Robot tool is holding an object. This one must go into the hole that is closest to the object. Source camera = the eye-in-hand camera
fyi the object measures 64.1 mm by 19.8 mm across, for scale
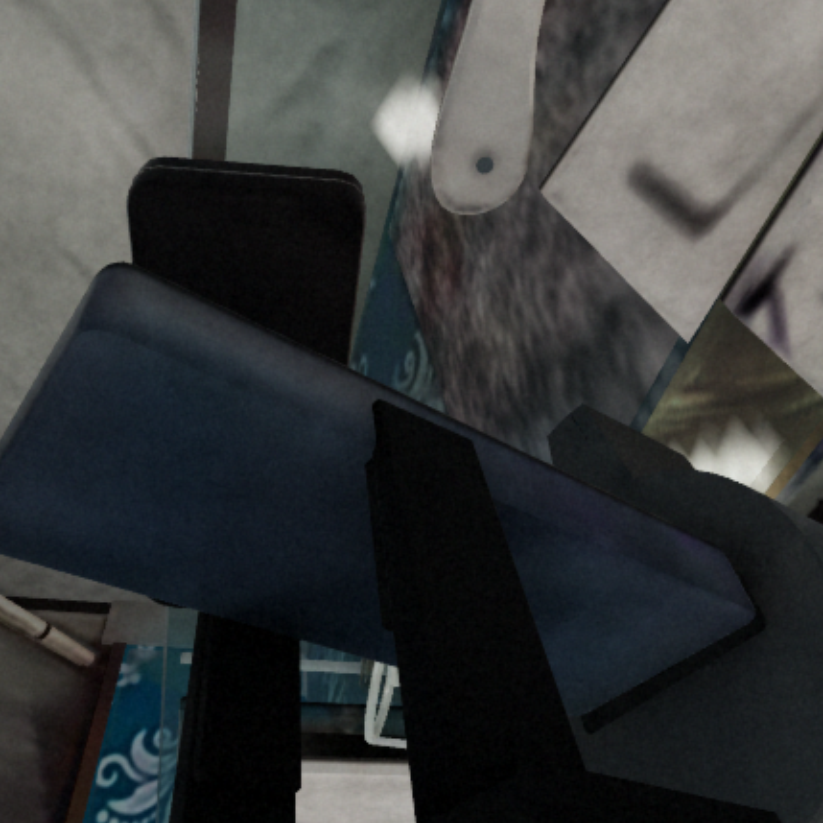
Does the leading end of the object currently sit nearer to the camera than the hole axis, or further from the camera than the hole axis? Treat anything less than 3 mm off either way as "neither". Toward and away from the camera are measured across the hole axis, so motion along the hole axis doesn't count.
neither
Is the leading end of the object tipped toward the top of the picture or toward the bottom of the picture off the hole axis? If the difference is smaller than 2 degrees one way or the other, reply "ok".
ok
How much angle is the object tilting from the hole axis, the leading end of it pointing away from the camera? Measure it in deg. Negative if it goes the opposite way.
4
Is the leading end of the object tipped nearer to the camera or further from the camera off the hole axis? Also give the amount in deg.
4 degrees further
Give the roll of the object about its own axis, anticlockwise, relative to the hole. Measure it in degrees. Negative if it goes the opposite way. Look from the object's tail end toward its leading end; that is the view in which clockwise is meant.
-1
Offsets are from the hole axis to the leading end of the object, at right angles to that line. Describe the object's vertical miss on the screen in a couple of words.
Too far up
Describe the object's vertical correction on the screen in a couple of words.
Move it down
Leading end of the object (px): (649, 637)
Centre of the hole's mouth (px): (655, 648)
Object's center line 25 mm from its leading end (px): (587, 614)
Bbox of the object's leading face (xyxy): [560, 550, 761, 719]
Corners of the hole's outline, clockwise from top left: (565, 664), (729, 552), (770, 626), (586, 737)
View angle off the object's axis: 38 degrees
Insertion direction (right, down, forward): [0.84, 0.42, 0.34]
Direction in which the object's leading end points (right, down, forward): [0.81, 0.43, 0.39]
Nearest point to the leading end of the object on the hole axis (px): (643, 643)
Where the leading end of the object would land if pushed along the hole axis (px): (661, 641)
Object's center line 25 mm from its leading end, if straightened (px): (583, 612)
